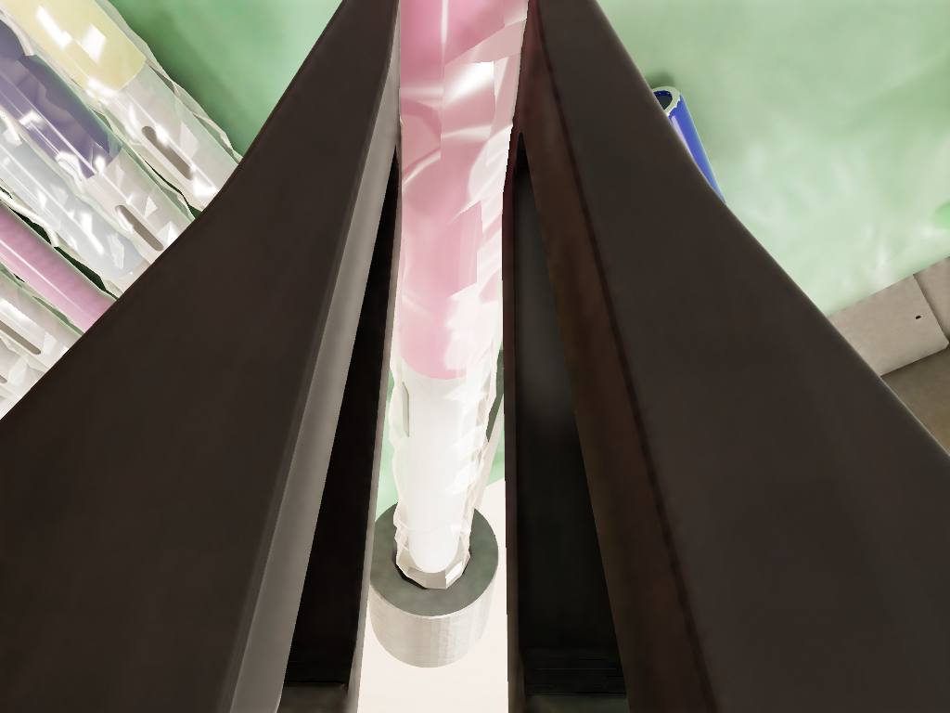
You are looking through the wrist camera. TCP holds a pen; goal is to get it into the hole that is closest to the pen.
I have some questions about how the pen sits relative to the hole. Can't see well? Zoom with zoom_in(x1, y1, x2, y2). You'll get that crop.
zoom_in(180, 310, 530, 660)
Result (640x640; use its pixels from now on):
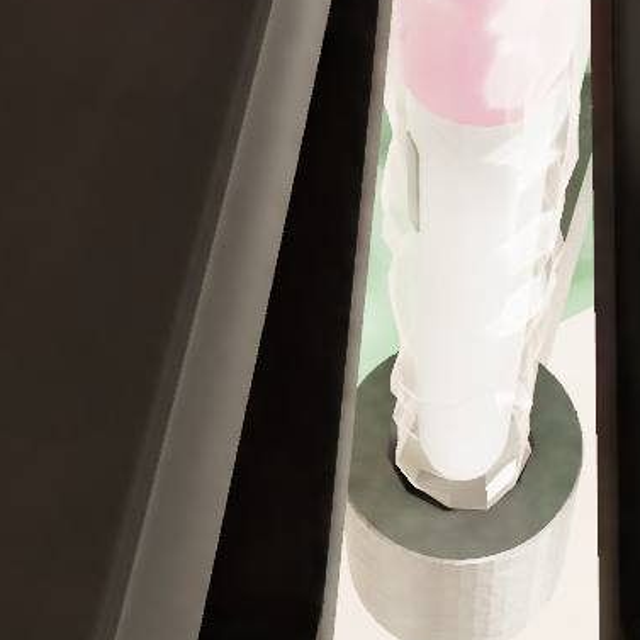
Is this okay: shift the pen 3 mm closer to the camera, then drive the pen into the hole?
Not yet. That move goes the wrong way. Tilt the pen's back end 5° farther from the camera, pivoting on its leading end. Move the pen 3 mm farther from the camera. Then push it straight in.
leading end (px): (463, 448)
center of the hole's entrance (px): (460, 440)
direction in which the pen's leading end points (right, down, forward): [-0.07, 0.59, 0.80]
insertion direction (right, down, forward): [-0.06, 0.67, 0.74]
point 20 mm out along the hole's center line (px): (464, 360)
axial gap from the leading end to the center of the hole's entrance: 4 mm
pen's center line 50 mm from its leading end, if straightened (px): (473, 208)
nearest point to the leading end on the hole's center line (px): (461, 427)
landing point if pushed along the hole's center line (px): (462, 461)
